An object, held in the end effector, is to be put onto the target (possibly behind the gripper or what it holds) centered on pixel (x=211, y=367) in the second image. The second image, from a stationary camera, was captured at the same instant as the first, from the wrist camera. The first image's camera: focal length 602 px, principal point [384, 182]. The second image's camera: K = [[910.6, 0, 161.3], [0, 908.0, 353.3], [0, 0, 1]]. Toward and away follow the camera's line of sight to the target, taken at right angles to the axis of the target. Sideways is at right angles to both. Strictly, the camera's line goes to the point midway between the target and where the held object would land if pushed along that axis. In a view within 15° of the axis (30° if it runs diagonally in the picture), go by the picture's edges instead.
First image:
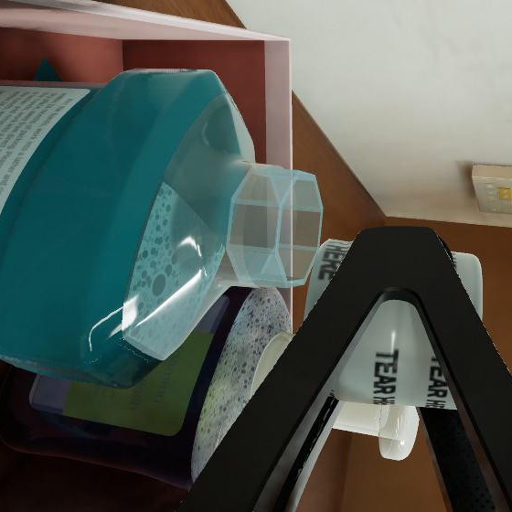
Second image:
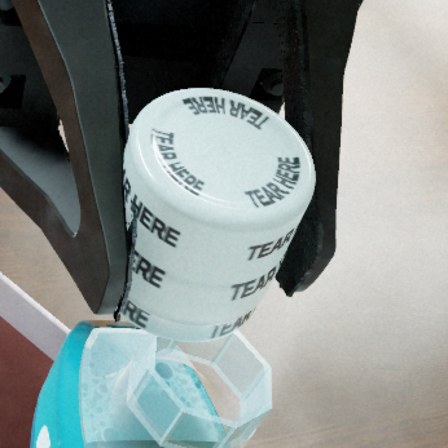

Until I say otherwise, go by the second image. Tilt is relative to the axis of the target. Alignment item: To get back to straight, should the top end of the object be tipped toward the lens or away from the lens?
The top end should be tipped 10° away from the lens.

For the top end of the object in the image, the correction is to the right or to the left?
right

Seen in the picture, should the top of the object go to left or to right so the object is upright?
right

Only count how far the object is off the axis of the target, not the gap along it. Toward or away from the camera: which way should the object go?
Toward the camera

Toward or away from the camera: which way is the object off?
Away from the camera

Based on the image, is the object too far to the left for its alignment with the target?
Yes

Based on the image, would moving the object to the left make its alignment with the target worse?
Yes

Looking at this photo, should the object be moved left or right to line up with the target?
It should be moved right.
